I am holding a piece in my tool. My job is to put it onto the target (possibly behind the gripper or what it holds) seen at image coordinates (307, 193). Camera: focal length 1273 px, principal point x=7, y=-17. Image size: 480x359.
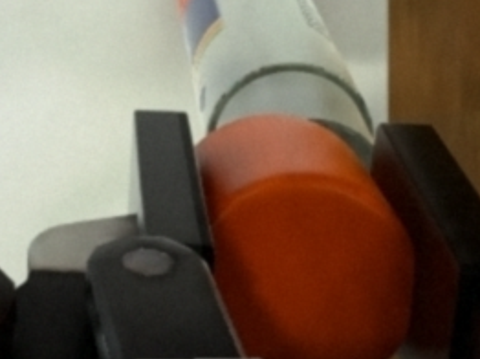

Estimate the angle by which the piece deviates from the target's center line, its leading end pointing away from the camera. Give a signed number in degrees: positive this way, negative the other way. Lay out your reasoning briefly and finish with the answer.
Leading end at x=269, y=213
20 mm back along its center line: x=294, y=272
If it were straight, that would be at x=291, y=291
The difference has a component of 17.0 px towards the camera
At about 7.59 px/mm, that's 17.0 / 7.59 = 2.2 mm
Its rear end leans asin(2.2 / 20) = 6° that way, so its leading end points away from the camera
Final answer: 6
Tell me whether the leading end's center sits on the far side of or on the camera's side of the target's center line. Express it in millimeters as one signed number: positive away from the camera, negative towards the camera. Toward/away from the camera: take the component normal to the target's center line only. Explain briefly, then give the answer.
Leading end at x=269, y=213, target at x=307, y=193
Gap along the axis ≈ 18.5 mm
Pushed straight on, it lands at x=253, y=155
Its miss has a component of 51.1 px towards the camera
Scale that way ≈ 6.21 px/mm
Offset = 51.1 / 6.21 = 8.2 mm
Final answer: -8.2
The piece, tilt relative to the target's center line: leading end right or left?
left
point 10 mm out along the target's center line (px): x=318, y=225
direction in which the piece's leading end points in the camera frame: [0.06, -0.17, 0.98]
